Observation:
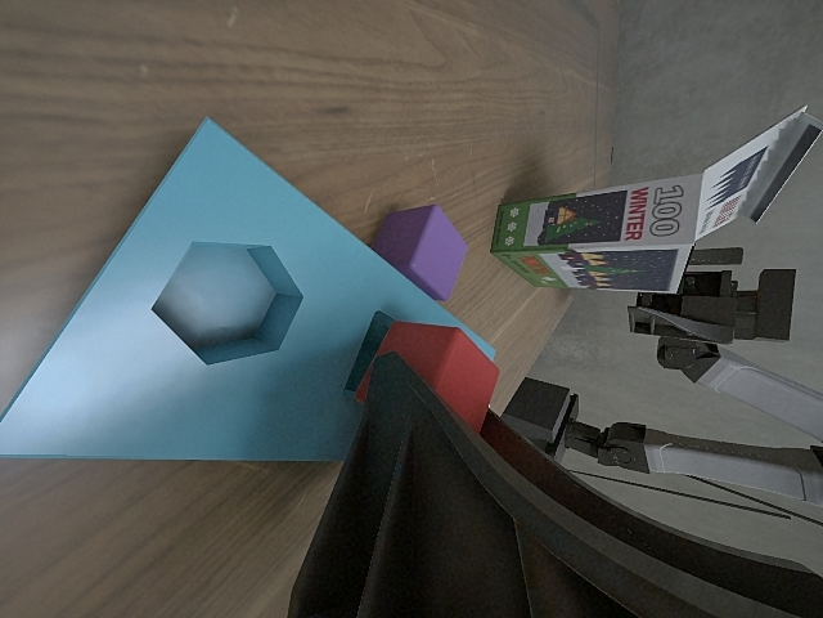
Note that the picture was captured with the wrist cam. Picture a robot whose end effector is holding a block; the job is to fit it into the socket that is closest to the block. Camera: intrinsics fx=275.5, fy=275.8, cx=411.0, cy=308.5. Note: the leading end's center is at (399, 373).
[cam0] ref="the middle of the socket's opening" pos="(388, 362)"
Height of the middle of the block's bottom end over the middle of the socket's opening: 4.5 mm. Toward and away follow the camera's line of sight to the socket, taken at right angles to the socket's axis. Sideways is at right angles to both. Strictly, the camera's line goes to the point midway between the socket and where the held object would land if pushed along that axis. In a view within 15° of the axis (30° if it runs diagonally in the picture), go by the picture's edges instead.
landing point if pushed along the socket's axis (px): (393, 371)

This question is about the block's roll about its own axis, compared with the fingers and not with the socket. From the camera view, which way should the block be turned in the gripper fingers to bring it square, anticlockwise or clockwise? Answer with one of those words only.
anticlockwise

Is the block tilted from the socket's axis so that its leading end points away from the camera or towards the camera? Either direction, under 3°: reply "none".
away

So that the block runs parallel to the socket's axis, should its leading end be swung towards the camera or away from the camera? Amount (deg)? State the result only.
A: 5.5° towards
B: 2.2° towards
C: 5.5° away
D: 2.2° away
A
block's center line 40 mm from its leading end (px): (464, 394)
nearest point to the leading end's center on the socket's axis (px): (395, 364)
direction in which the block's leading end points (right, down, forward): [-0.69, -0.04, 0.72]

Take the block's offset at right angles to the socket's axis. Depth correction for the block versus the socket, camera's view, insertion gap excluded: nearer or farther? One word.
nearer

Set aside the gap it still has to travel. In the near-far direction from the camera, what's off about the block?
It's too far from the camera.
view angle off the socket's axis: 46.4°

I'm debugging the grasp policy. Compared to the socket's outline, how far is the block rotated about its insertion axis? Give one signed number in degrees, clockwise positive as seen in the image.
9.5°

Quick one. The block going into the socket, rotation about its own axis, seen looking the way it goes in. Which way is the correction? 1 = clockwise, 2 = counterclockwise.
2

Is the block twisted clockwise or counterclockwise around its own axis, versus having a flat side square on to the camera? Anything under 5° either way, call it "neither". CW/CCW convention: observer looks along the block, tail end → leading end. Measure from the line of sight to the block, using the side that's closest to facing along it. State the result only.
clockwise
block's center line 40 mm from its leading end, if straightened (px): (468, 398)

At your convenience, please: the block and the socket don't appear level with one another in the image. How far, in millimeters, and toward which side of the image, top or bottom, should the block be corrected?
Toward the top, 3.4 mm
